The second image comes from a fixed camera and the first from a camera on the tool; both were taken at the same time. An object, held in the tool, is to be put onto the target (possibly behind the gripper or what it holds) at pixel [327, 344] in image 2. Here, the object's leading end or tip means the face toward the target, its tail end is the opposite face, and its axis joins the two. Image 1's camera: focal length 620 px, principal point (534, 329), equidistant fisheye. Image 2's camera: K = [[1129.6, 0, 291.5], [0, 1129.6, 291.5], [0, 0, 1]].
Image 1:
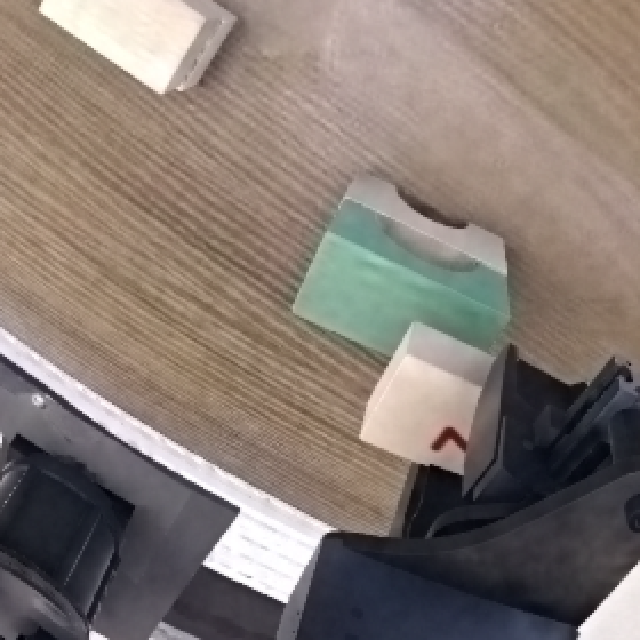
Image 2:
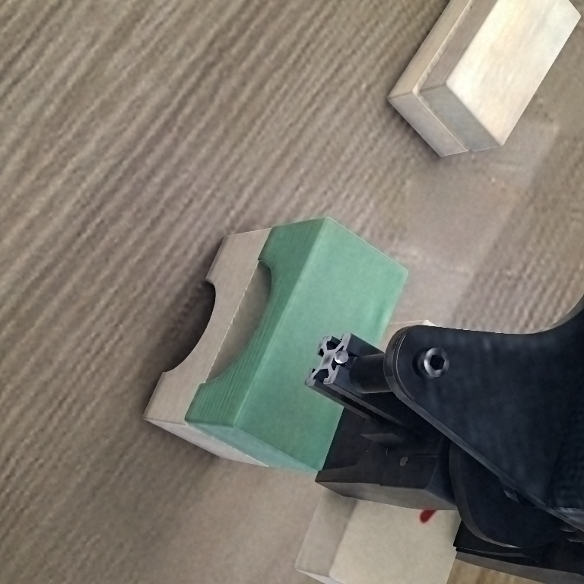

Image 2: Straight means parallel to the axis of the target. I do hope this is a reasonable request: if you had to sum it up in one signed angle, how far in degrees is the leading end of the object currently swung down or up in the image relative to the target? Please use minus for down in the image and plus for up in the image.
-3°
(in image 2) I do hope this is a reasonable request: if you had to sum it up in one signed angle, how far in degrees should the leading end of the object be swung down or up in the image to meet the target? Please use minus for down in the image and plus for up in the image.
+3°
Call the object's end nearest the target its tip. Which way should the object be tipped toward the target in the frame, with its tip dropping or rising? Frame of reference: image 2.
rising
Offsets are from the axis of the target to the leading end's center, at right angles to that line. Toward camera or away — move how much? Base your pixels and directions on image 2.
3 mm away from the camera.
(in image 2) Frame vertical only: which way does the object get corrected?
Toward the top
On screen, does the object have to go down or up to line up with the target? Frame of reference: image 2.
Up
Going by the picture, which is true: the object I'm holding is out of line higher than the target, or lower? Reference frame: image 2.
lower
